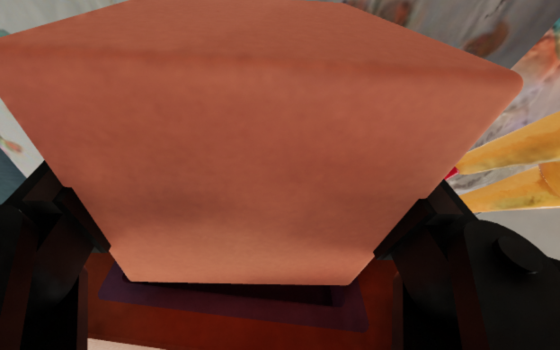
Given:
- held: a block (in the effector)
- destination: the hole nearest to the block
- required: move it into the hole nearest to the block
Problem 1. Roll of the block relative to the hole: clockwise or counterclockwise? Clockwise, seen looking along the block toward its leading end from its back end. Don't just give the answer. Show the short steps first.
Across its leading end, its midline runs from (162, 191) to (321, 197)
Matched to the hole, that would run from (165, 185) to (323, 204)
So it's rolled about 6° counterclockwise
So: counterclockwise
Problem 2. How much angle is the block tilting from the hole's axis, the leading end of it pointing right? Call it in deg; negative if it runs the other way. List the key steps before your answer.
Leading end at (242, 194)
50 mm back along its center line: (249, 92)
If it were straight, that would be at (235, 92)
The difference has a component of 14.2 px right
At about 3.28 px/mm, that's 14.2 / 3.28 = 4.3 mm
Its back end leans asin(4.3 / 50) = 5° that way, so its leading end points left
So: -5
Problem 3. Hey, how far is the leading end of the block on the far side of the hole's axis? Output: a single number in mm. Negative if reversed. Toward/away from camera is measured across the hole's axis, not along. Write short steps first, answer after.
Leading end at (242, 194), hole at (241, 198)
Gap along the axis ≈ 3.2 mm
Pushed straight in, it lands at (243, 199)
Its miss has a component of 0.5 px toward the camera
Scale that way ≈ 1.86 px/mm
Offset = 0.5 / 1.86 = 0.3 mm
So: -0.3
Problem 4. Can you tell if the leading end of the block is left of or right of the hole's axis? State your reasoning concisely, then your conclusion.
Leading end at (242, 194), hole at (241, 198)
Gap along the axis ≈ 3.2 mm
Pushed straight in, it lands at (243, 199)
Its miss has a component of 1.7 px right
Scale that way ≈ 2.2 px/mm
Offset = 1.7 / 2.2 = 0.8 mm
So: right
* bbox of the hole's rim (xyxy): [118, 143, 347, 308]
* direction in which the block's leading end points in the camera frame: [-0.05, 0.79, 0.61]
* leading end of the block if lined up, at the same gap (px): (241, 194)
